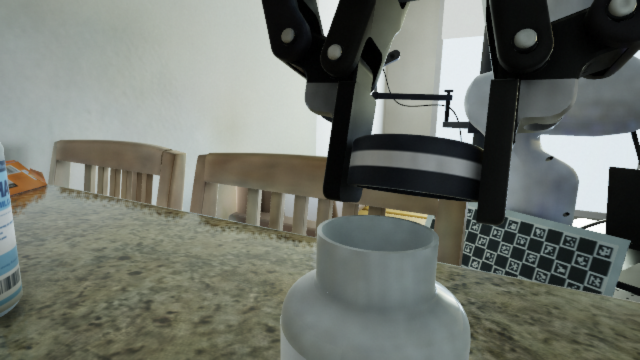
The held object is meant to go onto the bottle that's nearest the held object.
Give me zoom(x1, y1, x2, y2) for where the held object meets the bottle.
zoom(230, 40, 530, 340)
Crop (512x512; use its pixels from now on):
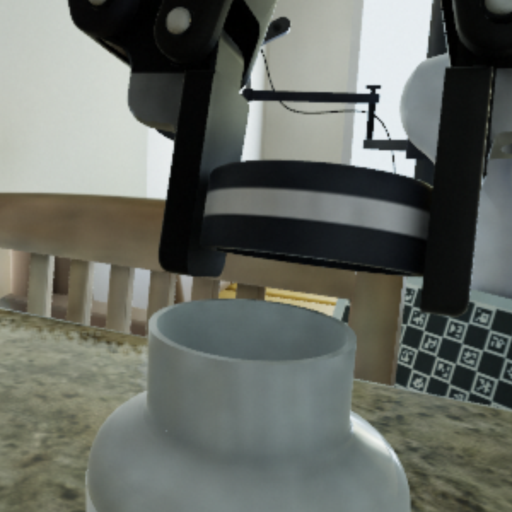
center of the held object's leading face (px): [309, 261]
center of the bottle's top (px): [249, 325]
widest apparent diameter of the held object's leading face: 233 px
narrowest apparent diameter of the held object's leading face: 9 px
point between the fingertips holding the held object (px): [305, 293]
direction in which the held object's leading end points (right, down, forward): [-0.14, 0.99, -0.04]
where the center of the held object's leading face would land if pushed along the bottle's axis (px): [306, 301]
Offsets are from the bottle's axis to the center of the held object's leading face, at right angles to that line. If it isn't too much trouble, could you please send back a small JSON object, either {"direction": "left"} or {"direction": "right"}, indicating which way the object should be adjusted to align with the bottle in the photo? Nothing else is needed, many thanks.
{"direction": "left"}
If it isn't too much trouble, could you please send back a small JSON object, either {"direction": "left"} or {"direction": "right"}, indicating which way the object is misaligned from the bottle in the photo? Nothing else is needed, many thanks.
{"direction": "right"}
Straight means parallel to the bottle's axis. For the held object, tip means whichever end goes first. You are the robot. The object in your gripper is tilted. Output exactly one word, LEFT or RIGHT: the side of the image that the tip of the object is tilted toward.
LEFT
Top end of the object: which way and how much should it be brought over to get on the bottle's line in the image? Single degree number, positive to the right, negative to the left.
-4°
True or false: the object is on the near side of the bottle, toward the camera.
False
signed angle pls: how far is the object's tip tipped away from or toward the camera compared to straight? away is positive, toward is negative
-13°
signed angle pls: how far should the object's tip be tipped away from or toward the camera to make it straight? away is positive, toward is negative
+13°
